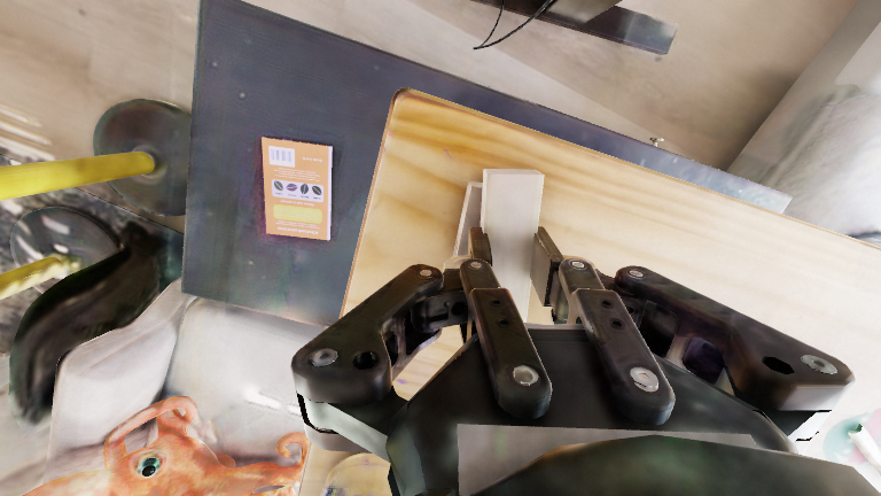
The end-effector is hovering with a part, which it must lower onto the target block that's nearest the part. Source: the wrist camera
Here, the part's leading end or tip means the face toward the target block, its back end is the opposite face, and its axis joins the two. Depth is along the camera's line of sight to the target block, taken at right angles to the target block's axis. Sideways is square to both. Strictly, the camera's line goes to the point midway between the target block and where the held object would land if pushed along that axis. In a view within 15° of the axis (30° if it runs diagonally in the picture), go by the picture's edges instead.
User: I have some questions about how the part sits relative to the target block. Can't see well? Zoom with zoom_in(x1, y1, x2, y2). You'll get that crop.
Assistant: zoom_in(290, 0, 660, 370)
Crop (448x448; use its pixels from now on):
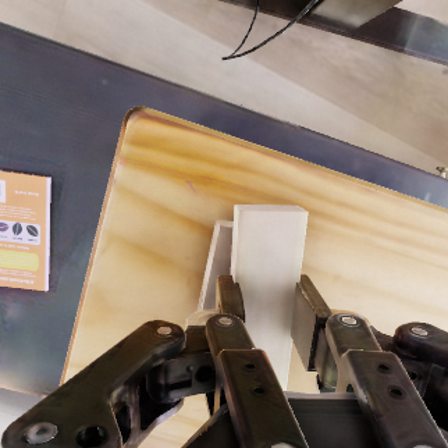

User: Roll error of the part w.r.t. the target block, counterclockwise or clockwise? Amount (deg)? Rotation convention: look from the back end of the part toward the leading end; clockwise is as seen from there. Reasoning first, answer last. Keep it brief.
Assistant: Across its leading end, its midline runs from (228, 295) to (287, 296)
Matched to the target block, that would run from (229, 291) to (287, 301)
So it's rolled about 9° counterclockwise
Final answer: 9° counterclockwise

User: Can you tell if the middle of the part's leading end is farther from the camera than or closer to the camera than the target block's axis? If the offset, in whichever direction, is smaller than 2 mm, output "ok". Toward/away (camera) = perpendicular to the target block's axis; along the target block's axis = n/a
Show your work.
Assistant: Leading end at (258, 296), target block at (229, 316)
Gap along the axis ≈ 1.2 mm
Pushed straight on, it lands at (257, 295)
Its miss has a component of 9.2 px closer to the camera
Scale that way ≈ 2.18 px/mm
Offset = 9.2 / 2.18 = 4.2 mm
Final answer: Closer
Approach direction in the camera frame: [-0.02, -0.36, 0.93]
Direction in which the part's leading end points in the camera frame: [0.01, -0.36, 0.93]
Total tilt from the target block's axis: 2°
